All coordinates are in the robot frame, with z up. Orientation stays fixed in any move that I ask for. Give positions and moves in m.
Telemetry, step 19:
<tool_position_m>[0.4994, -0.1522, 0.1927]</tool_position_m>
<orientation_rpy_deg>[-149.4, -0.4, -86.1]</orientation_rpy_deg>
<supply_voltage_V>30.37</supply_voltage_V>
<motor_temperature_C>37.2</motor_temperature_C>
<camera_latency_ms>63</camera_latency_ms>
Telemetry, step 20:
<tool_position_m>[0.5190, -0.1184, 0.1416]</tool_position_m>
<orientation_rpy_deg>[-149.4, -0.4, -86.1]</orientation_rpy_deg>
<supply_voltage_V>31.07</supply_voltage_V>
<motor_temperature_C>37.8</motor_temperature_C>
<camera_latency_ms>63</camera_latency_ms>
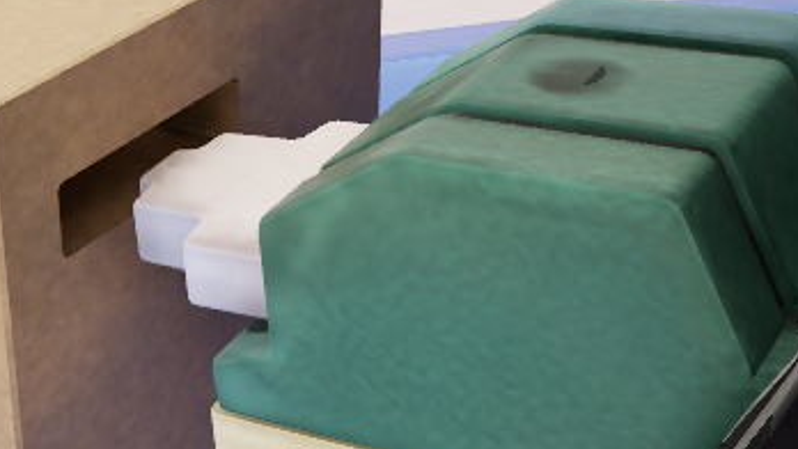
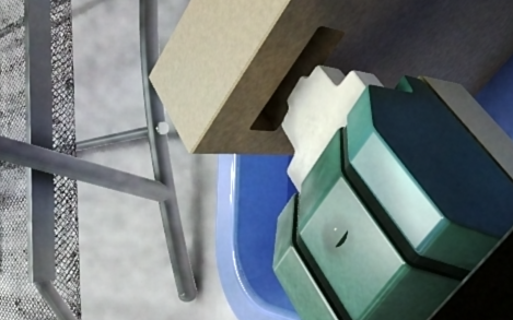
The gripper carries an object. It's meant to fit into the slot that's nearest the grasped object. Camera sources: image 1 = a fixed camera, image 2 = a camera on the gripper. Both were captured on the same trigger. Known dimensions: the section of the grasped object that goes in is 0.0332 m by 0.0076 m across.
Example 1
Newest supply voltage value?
31.07 V

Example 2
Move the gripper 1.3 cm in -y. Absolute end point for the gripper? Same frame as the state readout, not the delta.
[0.5190, -0.1314, 0.1416]
